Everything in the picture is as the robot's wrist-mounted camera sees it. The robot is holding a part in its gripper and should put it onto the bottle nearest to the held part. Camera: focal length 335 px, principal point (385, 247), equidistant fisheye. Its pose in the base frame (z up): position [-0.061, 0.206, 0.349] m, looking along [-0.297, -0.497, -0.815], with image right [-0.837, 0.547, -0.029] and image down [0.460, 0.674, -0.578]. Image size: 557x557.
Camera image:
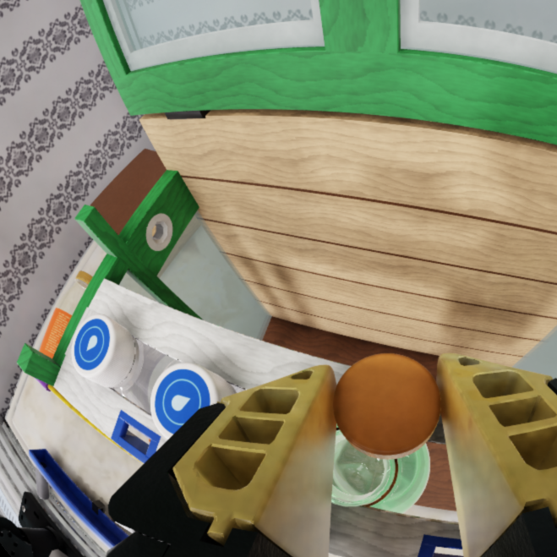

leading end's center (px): (387, 411)
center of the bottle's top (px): (347, 468)
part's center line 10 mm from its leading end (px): (387, 403)
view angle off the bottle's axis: 8°
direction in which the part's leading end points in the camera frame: [0.03, 0.64, 0.77]
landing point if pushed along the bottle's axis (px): (387, 412)
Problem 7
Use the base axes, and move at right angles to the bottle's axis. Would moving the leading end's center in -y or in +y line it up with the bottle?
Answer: +y
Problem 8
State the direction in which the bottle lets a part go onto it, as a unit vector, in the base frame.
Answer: [0.00, 0.00, -1.00]
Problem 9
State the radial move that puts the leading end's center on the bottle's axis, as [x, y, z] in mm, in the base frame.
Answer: [19.9, 8.6, 0.0]
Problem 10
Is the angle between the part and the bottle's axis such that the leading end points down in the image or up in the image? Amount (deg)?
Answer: 5° down
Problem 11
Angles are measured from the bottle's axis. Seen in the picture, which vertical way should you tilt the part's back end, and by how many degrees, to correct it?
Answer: Down, 5°
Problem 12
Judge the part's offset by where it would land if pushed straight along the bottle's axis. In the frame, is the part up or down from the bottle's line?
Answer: It's up from the line in the frame.
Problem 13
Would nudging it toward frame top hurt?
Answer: Yes
